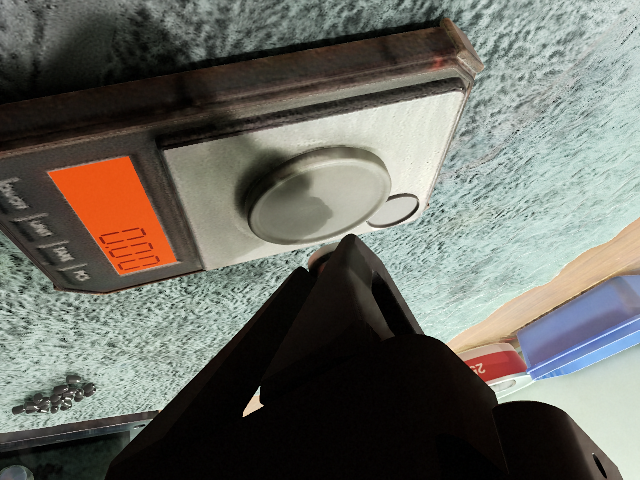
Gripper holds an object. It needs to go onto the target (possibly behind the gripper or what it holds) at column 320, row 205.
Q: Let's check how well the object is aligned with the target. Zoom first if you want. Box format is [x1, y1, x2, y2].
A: [160, 60, 420, 320]
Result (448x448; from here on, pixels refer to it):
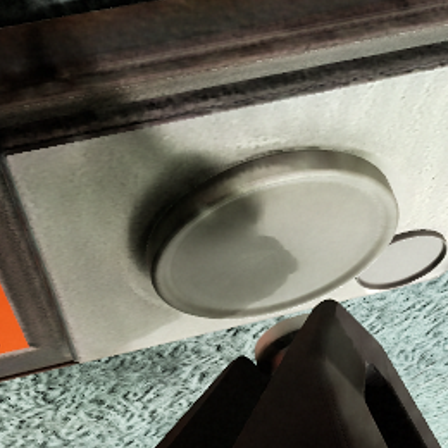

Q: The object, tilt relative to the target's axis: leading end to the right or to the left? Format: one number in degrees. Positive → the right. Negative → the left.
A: 1

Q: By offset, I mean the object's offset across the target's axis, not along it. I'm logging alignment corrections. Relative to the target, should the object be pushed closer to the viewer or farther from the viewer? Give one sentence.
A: It should be pushed closer to the viewer.

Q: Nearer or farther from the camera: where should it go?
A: nearer

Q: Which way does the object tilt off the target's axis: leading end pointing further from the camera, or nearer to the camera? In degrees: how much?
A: further, 8°
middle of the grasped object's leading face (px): (301, 341)
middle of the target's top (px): (276, 250)
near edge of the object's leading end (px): (292, 315)
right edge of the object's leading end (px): (348, 326)
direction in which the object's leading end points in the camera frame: [-0.24, -0.78, 0.58]
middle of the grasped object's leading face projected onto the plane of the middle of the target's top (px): (274, 259)
